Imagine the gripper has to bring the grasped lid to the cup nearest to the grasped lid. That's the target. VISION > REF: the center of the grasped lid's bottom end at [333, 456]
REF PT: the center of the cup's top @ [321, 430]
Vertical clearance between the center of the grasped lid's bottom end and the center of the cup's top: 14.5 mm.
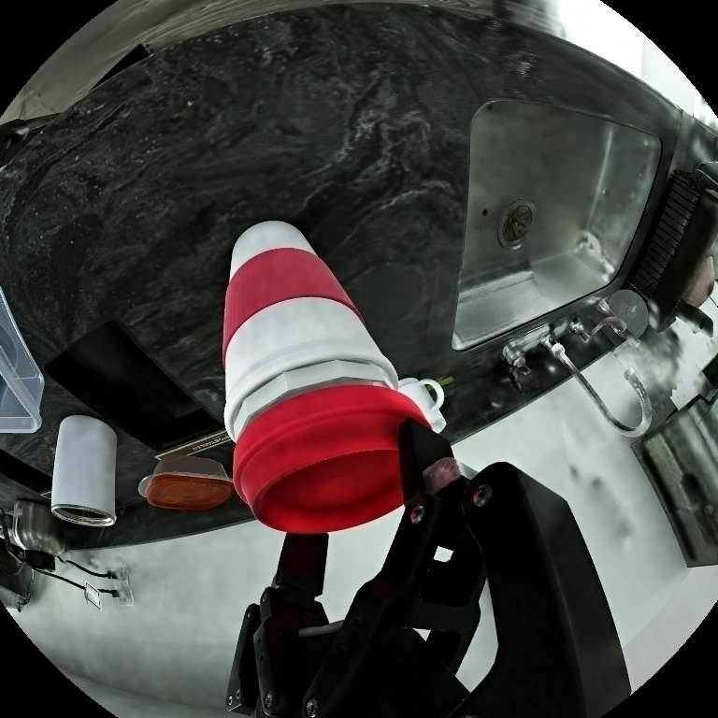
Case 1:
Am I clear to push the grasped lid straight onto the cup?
Not yet. Tilt the grasped lid's rear end 2.9° right and 11.4° away from the camera, pivoting on its leading end. Then slide it straight on.

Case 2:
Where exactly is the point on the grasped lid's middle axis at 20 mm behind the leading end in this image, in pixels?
[344, 494]

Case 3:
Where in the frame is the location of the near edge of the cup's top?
[305, 384]

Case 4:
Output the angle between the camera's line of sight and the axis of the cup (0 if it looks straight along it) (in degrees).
63.9°

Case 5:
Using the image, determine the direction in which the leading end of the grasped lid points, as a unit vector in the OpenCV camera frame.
[-0.28, -0.60, 0.74]

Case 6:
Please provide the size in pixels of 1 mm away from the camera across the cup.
0.9

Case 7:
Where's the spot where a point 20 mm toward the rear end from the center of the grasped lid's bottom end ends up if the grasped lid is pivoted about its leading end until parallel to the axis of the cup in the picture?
[347, 496]
